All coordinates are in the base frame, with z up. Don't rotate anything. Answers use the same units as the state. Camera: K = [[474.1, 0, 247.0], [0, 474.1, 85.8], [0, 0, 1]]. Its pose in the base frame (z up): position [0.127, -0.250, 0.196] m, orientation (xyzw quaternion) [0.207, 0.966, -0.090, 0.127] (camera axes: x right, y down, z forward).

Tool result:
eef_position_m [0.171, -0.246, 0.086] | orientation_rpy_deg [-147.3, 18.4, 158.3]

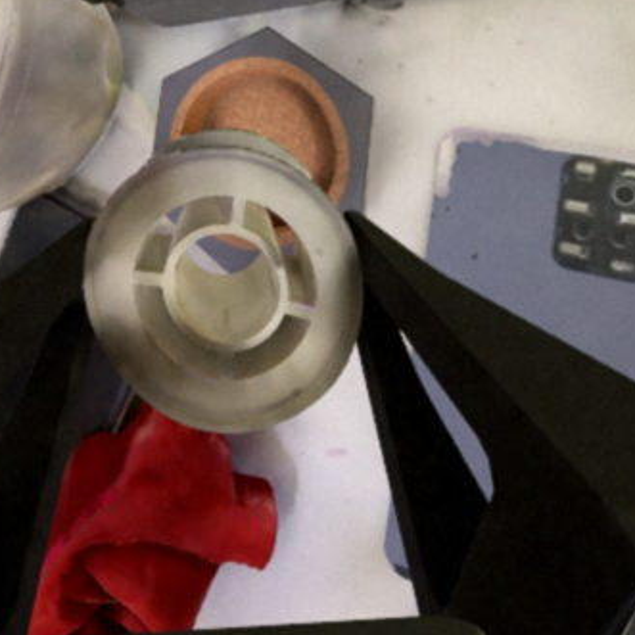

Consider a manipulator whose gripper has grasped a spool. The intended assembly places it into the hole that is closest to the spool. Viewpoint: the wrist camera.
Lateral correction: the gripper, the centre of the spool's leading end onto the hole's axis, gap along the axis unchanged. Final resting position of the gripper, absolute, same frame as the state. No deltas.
[0.165, -0.268, 0.086]

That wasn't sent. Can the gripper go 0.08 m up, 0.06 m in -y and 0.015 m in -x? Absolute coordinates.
[0.156, -0.306, 0.166]
